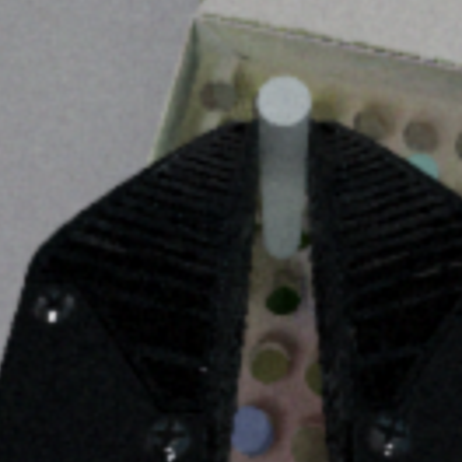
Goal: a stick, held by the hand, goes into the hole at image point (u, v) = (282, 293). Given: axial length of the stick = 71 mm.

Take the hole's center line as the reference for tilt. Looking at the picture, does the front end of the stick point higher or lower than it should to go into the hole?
lower
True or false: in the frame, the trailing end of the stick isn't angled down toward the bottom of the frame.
True
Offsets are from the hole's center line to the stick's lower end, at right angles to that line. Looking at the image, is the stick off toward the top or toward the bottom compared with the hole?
It's off toward the top of the image.
